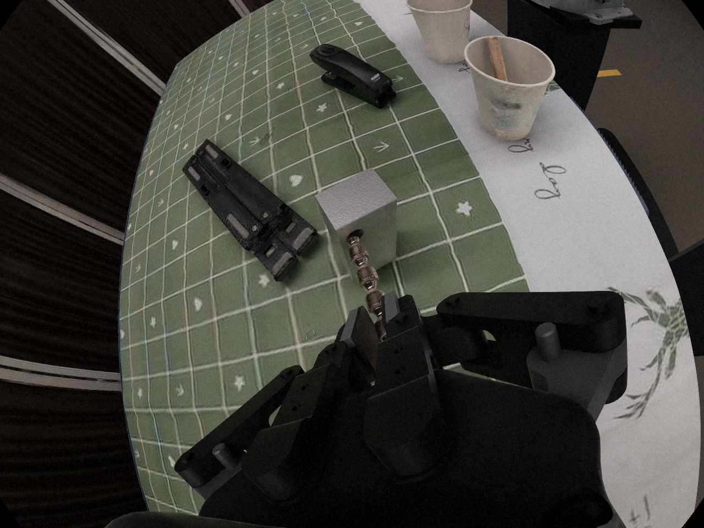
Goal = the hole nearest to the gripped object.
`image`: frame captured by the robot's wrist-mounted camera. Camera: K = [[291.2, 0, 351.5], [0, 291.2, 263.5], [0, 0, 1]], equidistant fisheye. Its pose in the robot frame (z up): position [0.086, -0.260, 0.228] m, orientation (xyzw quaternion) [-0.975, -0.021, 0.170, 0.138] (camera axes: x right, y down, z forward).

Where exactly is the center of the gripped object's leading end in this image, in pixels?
[352, 239]

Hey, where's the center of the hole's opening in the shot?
[355, 236]

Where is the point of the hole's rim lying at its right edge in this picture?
[363, 230]

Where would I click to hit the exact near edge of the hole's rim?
[352, 231]

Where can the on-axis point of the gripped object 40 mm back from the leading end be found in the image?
[374, 296]

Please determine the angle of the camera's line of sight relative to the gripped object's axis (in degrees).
53 deg

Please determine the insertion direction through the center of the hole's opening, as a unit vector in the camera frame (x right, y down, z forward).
[-0.47, -0.78, 0.41]

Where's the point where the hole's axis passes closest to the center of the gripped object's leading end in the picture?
[356, 237]

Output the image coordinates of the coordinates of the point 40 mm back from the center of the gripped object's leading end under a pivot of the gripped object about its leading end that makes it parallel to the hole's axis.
[387, 294]

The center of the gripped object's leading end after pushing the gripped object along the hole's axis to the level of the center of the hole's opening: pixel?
[351, 238]

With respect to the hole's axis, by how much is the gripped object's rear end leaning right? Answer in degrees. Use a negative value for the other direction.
-9

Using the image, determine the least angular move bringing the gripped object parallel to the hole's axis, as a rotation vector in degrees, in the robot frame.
[8, 6, 8]

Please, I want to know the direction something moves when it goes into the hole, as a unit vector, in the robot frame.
[-0.58, 0.82, 0.00]

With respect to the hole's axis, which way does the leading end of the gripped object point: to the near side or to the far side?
far side

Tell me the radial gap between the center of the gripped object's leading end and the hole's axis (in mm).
2.5 mm
